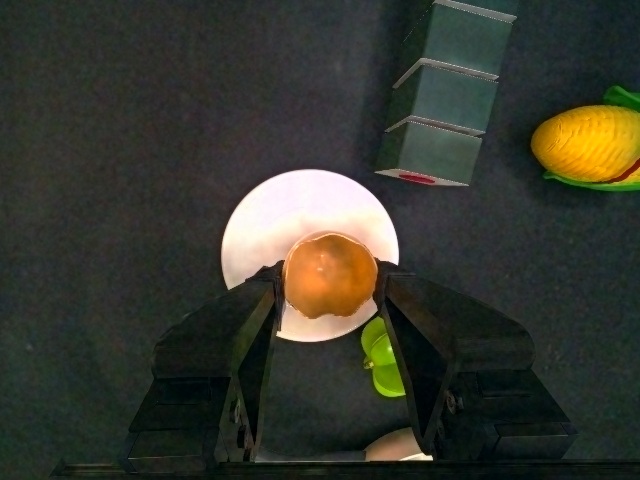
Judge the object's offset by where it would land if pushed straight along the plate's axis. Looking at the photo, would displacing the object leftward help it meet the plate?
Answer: Yes
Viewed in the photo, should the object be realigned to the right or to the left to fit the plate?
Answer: Left
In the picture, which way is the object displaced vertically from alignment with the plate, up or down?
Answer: Up
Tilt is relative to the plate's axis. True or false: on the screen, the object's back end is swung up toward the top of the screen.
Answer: False
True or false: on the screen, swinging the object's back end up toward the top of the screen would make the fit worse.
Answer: False
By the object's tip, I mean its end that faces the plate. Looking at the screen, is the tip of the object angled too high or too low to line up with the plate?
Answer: Too high
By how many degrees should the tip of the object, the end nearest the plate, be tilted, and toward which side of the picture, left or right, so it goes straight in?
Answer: 4.3° to the right
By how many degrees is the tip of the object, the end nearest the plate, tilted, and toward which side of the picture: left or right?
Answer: 4.3° to the left
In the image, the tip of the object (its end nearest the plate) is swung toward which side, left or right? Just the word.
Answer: left
